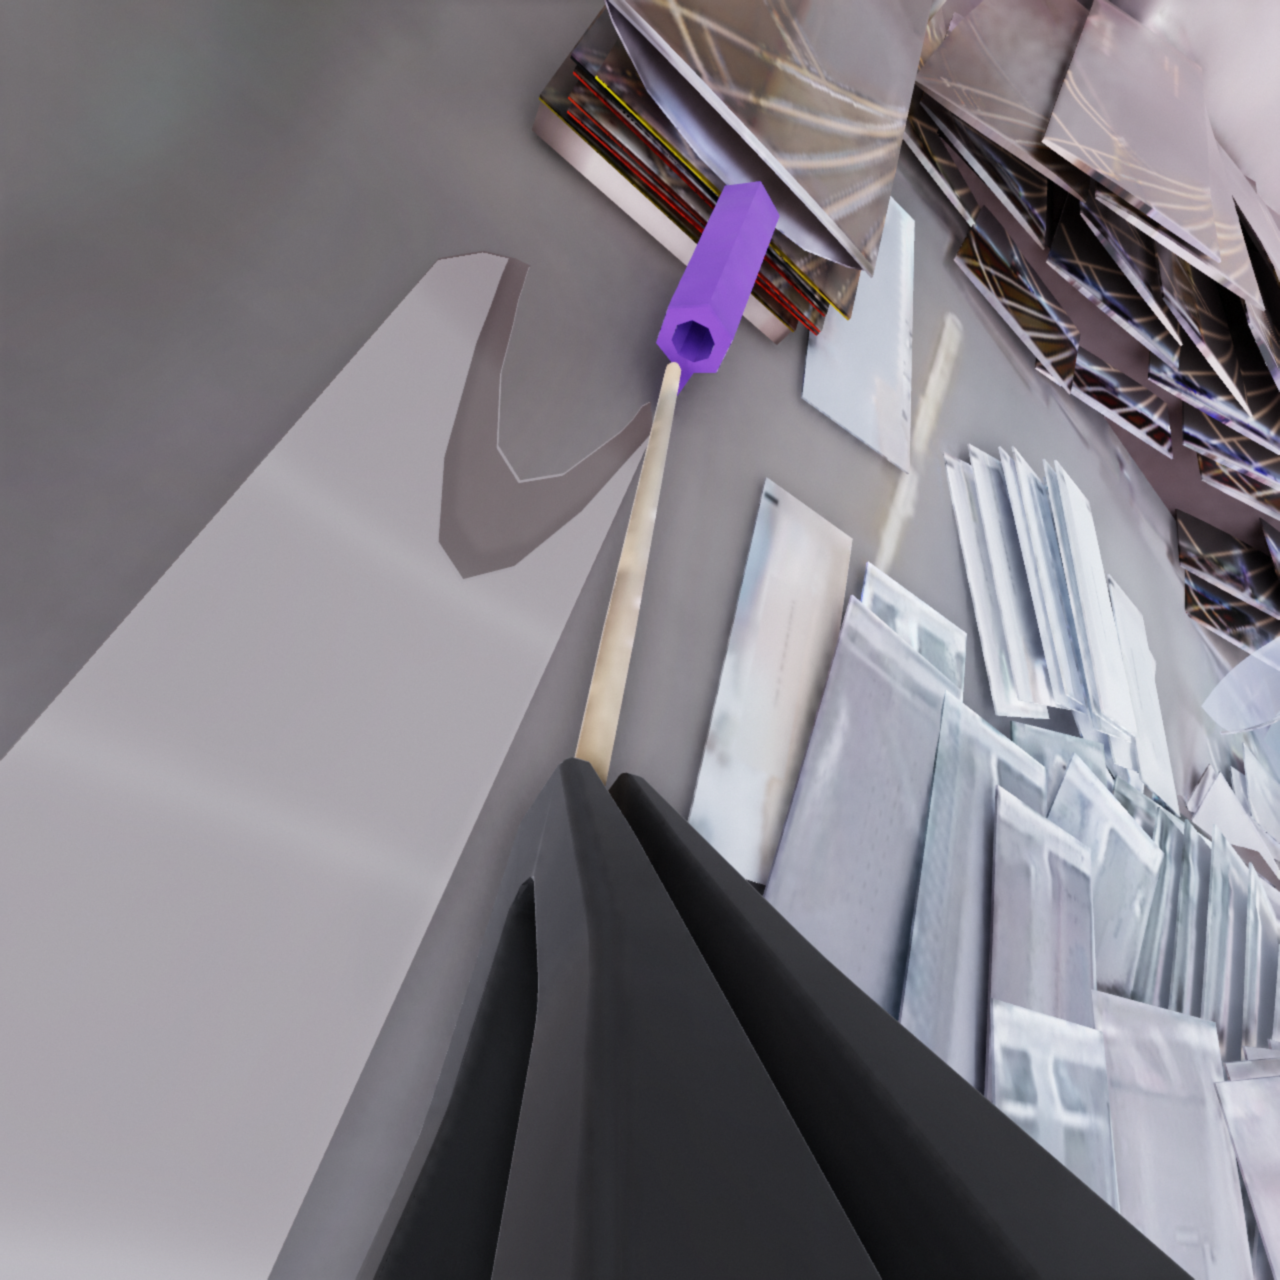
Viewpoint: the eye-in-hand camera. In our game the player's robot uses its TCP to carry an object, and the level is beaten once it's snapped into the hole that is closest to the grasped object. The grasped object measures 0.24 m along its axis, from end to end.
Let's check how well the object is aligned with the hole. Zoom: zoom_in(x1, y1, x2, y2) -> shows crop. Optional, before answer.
zoom_in(590, 300, 780, 490)
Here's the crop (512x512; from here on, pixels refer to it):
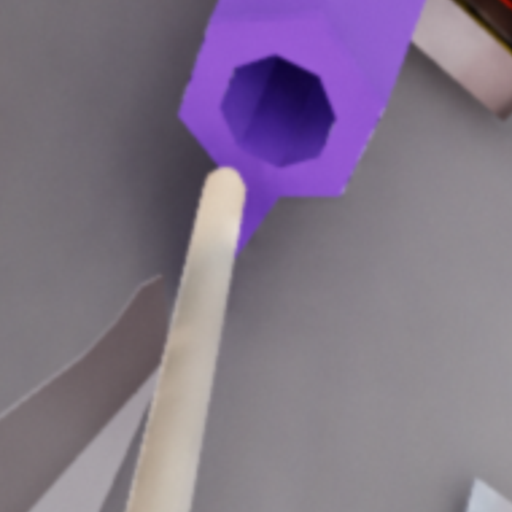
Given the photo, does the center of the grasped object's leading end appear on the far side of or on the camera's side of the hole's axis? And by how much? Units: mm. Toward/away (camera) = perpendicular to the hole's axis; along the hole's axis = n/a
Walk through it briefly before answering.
Leading end at (226, 179), hole at (277, 113)
Gap along the axis ≈ 2.7 mm
Pushed straight in, it lands at (236, 155)
Its miss has a component of 56.2 px away from the camera
Scale that way ≈ 11.81 px/mm
Offset = 56.2 / 11.81 = 4.8 mm
Answer: Far side, 4.8 mm
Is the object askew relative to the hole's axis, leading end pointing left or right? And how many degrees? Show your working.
Leading end at (226, 179)
30 mm back along its center line: (162, 486)
If it were straight, that would be at (99, 474)
The difference has a component of 62.7 px right
At about 15.03 px/mm, that's 62.7 / 15.03 = 4.2 mm
Its back end leans asin(4.2 / 30) = 8° that way, so its leading end points left
Answer: Left, 8°
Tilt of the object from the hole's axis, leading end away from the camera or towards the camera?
Away
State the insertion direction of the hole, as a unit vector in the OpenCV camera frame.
[0.31, -0.86, 0.40]
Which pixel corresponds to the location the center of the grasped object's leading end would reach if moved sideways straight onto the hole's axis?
(267, 137)
